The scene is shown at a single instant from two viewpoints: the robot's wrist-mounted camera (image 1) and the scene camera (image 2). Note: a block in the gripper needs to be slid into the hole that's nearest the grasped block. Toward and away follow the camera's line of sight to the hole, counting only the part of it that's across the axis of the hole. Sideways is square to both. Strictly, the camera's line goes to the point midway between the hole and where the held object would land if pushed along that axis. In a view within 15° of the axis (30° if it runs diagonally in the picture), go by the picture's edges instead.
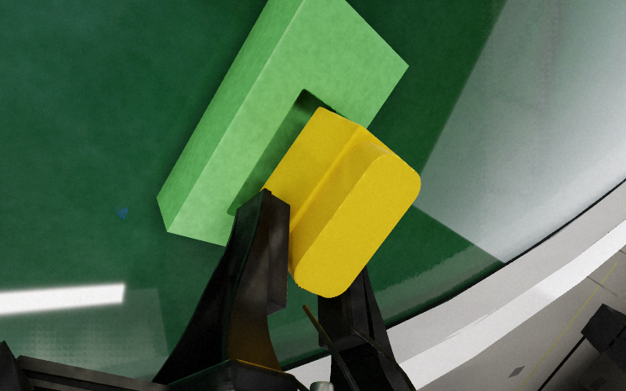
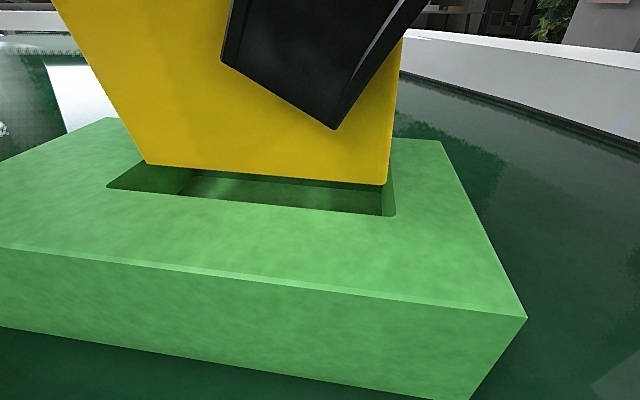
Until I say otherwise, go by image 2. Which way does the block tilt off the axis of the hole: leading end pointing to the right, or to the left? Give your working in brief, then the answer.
Leading end at (275, 140)
10 mm back along its center line: (268, 107)
If it were straight, that would be at (272, 104)
The difference has a component of 4.2 px to the left
At about 3.88 px/mm, that's 4.2 / 3.88 = 1.1 mm
Its back end leans asin(1.1 / 10) = 6° that way, so its leading end points to the right
=> Right

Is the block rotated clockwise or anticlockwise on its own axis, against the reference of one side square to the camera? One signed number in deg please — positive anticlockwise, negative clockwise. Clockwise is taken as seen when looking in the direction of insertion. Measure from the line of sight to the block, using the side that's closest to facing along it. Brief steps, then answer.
Across its leading end, its midline runs from (177, 134) to (389, 147)
Square to the camera, that would run from (158, 160) to (381, 122)
So it's rolled about 25° clockwise
=> -25

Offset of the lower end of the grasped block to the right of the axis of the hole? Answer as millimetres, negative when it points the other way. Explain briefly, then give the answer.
Leading end at (275, 140), hole at (265, 164)
Gap along the axis ≈ 4.4 mm
Pushed straight in, it lands at (276, 154)
Its miss has a component of 11.6 px to the right
Scale that way ≈ 3.59 px/mm
Offset = 11.6 / 3.59 = 3.2 mm
=> 3.2

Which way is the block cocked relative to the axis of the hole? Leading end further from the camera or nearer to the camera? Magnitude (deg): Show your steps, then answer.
If it were straight, the block would be seen about 67° from end-on
It's seen about 60° from end-on
Its back end leans 67 - 60 = 7° nearer to the camera, so its leading end points further from the camera
=> 7° further

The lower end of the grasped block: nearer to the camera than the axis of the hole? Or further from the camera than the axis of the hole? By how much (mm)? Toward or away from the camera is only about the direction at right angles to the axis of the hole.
5.7 mm further

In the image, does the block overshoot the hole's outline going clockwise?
Yes.

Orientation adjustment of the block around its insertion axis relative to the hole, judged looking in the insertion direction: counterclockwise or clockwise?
counterclockwise

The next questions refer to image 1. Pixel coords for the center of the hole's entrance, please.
(292, 167)

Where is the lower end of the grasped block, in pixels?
(304, 177)

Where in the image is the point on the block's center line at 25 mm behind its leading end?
(325, 198)

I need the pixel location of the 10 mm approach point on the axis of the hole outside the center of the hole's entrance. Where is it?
(301, 176)

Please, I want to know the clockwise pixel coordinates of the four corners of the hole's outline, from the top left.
(303, 87), (355, 123), (282, 231), (225, 213)

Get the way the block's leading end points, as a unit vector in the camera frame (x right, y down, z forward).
[-0.39, -0.39, 0.83]

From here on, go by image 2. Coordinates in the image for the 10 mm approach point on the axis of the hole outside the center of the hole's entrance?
(261, 129)

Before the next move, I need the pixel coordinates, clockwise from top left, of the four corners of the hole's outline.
(102, 187), (184, 131), (388, 147), (396, 217)

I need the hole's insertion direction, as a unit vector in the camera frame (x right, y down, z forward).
[-0.02, 0.82, 0.57]

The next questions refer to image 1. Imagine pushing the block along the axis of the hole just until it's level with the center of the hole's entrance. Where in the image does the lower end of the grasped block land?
(300, 173)

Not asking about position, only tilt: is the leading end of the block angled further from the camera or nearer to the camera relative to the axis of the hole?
Further

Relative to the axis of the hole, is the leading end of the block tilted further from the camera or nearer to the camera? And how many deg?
10° further
